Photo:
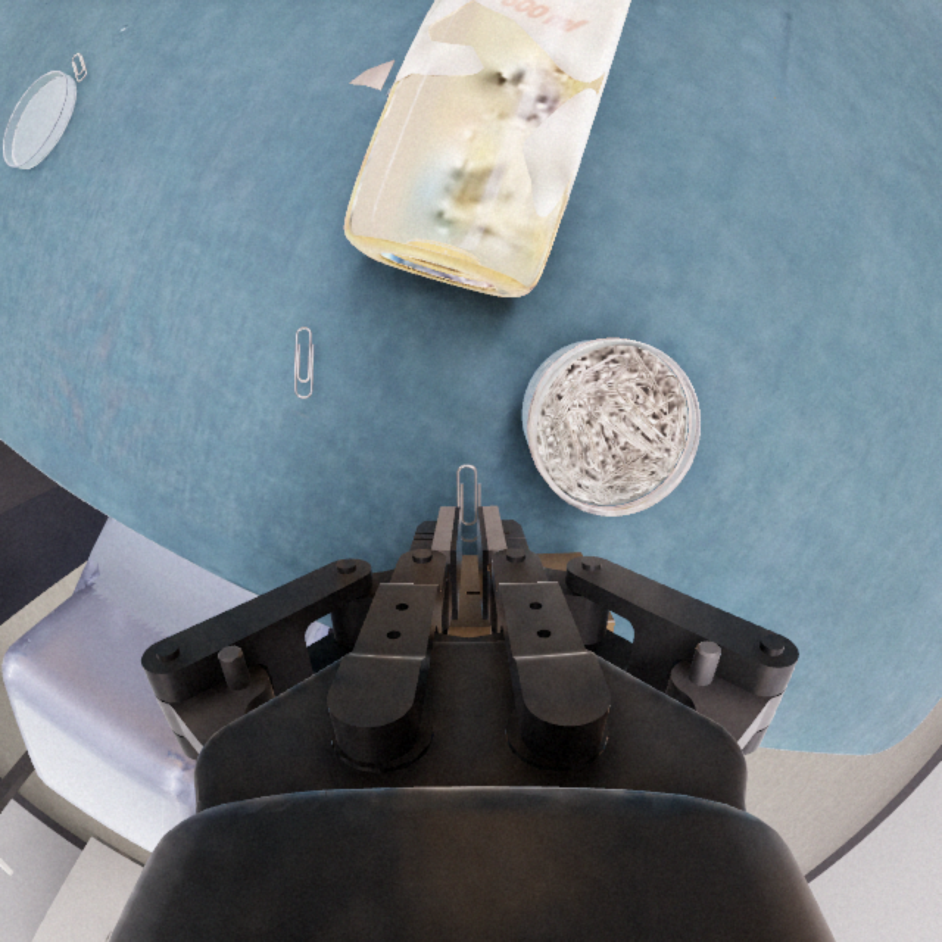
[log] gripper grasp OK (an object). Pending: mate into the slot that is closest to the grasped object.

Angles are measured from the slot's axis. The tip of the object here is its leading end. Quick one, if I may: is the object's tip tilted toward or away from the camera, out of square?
Away
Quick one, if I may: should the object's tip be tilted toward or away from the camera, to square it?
Toward
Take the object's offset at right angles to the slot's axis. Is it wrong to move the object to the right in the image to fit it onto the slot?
No
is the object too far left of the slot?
yes
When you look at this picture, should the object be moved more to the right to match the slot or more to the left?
right
